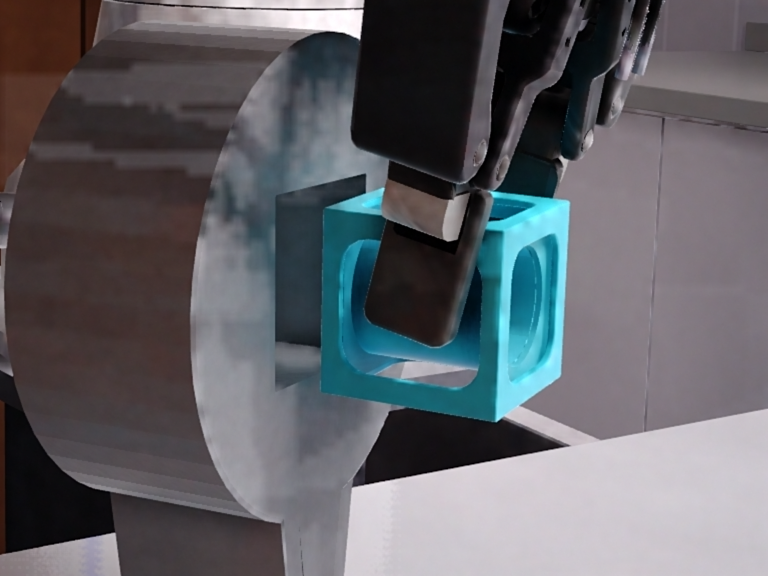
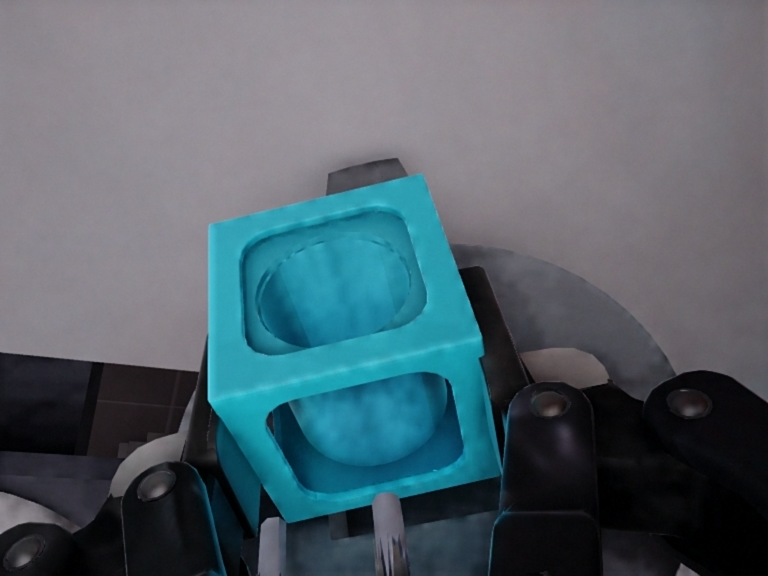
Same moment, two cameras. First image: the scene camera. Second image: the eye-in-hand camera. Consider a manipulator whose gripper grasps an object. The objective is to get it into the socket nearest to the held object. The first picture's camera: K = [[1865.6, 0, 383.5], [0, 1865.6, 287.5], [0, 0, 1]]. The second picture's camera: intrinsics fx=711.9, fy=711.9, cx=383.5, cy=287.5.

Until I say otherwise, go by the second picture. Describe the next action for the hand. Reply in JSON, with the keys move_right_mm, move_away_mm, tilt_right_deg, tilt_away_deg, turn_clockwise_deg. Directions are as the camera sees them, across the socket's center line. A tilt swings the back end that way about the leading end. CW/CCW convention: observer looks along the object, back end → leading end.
{"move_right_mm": 8.9, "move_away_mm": -2.8, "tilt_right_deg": 1, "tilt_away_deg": -1, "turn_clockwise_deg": 1}
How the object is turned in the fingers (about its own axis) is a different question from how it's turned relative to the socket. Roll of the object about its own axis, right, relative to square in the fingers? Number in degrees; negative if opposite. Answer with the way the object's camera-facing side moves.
2
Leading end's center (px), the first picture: (361, 283)
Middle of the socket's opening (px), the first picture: (322, 278)
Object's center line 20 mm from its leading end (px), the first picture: (437, 294)
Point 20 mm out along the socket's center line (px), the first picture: (397, 288)
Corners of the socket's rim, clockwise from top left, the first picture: (275, 195), (366, 166), (364, 353), (274, 398)
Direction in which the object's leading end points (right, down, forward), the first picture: [-0.91, -0.13, 0.40]
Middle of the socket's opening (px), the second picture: (420, 424)
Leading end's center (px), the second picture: (375, 410)
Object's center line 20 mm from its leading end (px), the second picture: (356, 356)
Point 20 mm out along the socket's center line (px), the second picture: (408, 374)
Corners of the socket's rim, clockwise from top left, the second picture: (312, 364), (492, 323), (552, 499), (331, 547)
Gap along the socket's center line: 0.61 cm
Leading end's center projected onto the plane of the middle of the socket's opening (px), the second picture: (380, 425)
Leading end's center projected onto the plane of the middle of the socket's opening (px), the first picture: (339, 280)
